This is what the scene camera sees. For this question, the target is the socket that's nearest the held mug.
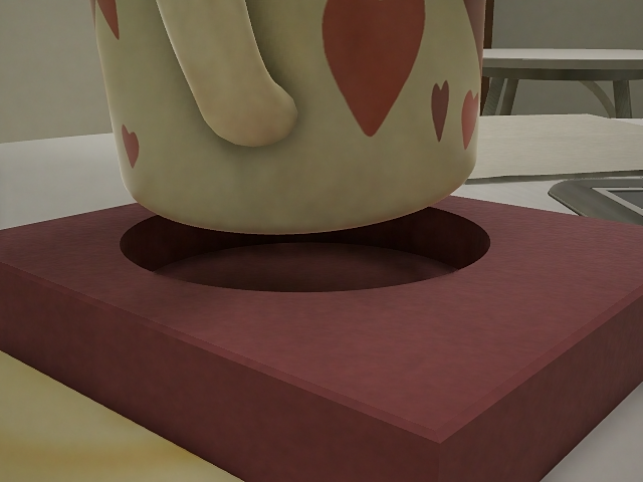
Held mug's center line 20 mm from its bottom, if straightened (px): (299, 79)
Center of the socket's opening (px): (305, 232)
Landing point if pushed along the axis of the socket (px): (300, 222)
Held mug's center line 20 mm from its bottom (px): (294, 81)
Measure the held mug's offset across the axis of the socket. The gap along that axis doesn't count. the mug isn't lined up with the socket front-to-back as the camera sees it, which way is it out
back, away from the camera
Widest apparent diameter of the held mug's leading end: 345 px
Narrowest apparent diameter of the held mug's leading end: 118 px
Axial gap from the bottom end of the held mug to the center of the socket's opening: 13.2 mm
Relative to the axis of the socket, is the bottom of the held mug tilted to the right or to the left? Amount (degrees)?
Right, 3 degrees
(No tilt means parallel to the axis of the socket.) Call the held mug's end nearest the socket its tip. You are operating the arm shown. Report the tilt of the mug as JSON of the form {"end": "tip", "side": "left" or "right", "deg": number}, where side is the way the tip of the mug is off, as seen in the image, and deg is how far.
{"end": "tip", "side": "right", "deg": 3}
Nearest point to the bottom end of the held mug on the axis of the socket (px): (305, 174)
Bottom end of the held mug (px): (300, 167)
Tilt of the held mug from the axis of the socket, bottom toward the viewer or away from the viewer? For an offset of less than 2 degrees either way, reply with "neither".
Away
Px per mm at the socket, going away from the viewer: 1.1
